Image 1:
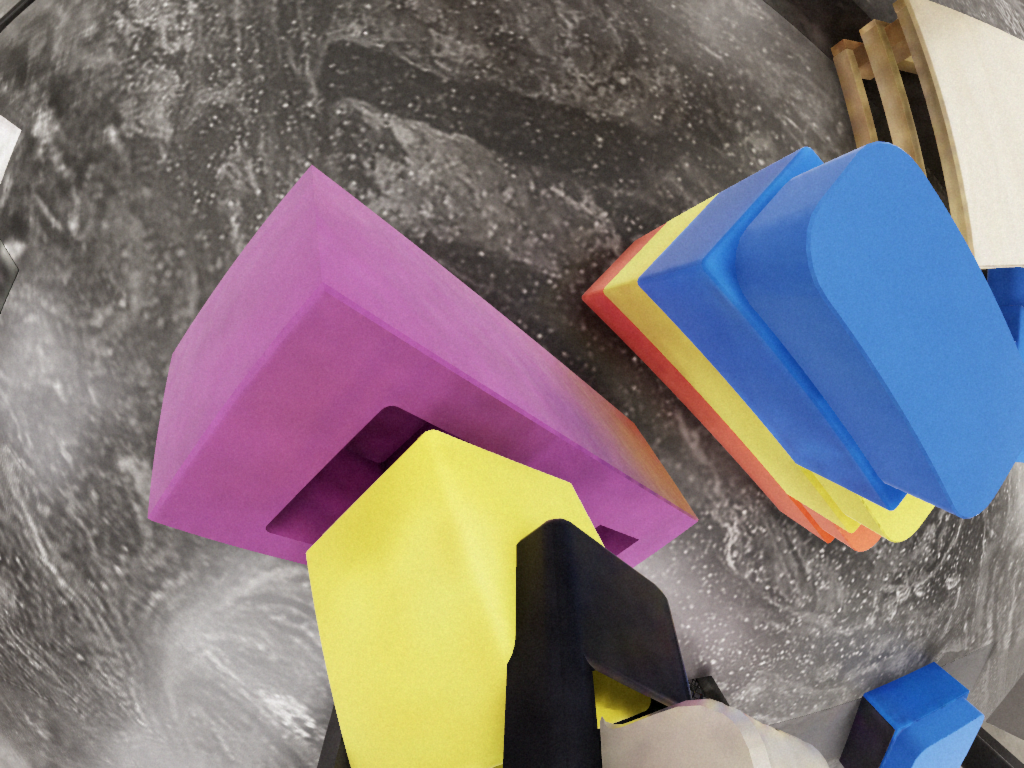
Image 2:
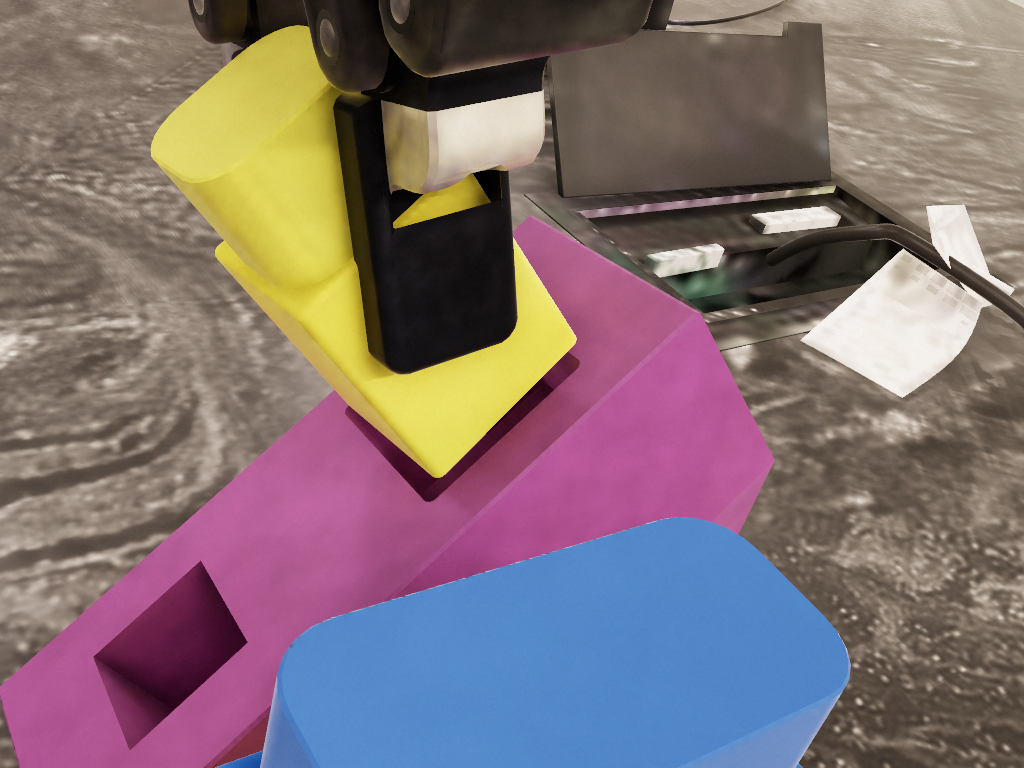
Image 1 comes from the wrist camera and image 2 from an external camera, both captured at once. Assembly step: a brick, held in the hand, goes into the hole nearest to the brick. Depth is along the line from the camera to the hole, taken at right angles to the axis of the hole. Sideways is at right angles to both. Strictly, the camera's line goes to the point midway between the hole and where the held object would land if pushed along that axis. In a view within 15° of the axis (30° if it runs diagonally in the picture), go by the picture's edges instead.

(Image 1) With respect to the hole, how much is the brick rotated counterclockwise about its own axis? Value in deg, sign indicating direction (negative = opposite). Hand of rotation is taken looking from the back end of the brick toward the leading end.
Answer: +4
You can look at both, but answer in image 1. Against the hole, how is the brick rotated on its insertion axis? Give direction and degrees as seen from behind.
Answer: Anticlockwise 4°
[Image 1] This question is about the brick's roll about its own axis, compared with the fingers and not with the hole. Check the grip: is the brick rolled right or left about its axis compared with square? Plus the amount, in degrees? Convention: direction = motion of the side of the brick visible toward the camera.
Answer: 0°
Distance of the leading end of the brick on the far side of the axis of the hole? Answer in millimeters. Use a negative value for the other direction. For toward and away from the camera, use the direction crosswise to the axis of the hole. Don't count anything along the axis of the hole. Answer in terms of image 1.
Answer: -5.5
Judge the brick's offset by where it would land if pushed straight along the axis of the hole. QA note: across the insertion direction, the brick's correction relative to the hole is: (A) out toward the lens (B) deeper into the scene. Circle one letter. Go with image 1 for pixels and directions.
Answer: B
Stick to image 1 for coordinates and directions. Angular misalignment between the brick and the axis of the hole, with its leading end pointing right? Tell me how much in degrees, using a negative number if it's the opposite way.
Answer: 0
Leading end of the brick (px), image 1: (441, 520)
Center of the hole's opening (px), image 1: (400, 503)
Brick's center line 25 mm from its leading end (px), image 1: (495, 671)
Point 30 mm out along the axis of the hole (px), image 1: (451, 667)
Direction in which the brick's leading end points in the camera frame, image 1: [-0.35, -0.66, 0.66]
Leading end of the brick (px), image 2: (457, 372)
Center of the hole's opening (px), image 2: (456, 388)
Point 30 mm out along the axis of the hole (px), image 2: (366, 272)
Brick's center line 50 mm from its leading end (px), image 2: (281, 143)
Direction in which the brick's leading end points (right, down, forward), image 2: [0.45, 0.62, 0.65]
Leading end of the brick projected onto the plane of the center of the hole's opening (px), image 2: (482, 404)
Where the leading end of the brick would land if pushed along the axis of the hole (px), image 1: (427, 476)
